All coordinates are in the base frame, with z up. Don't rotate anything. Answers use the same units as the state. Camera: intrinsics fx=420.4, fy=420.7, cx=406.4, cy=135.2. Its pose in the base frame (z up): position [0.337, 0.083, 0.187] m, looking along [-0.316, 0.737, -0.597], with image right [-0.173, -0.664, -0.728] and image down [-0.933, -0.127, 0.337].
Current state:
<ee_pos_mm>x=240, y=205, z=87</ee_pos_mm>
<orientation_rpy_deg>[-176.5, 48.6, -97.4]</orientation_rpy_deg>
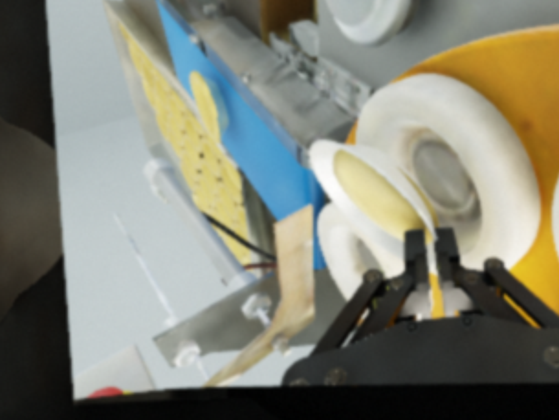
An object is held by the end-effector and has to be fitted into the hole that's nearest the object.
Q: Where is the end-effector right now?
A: x=240, y=205, z=87
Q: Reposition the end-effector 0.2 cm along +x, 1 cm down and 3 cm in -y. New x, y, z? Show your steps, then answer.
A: Now at x=240, y=205, z=87
Move by x=2, y=-30, z=-10
x: 240 + 2 = 242
y: 205 - 30 = 175
z: 87 - 10 = 77
Answer: x=242, y=175, z=77
